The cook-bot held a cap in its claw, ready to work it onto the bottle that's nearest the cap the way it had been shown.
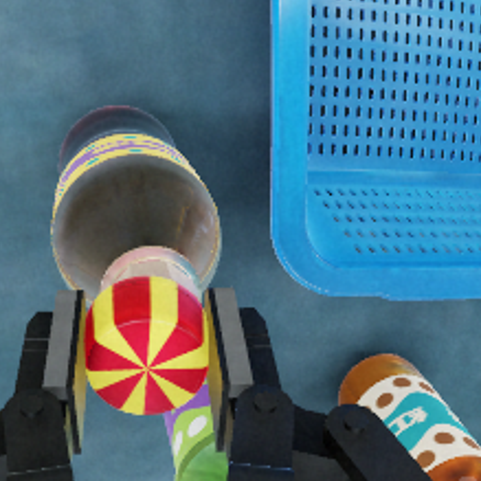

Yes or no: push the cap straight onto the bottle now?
No. Swing the cap's rear end 5° to the right and 5° nearer to the camera, pivoting on its leading end. Shift the cap 0.003 m to the right and 0.003 m further from the camera. Then slide it straight on.

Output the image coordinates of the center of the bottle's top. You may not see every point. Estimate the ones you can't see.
x=157, y=322

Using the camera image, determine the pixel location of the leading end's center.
x=146, y=329

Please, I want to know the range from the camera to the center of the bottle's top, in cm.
19.2 cm

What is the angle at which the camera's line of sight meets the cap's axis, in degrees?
31

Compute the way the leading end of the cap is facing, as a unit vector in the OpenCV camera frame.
[0.02, -0.57, 0.82]

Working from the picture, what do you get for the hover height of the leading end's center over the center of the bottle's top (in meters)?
0.009

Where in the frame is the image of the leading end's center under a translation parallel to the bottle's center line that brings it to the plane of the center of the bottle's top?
x=143, y=315
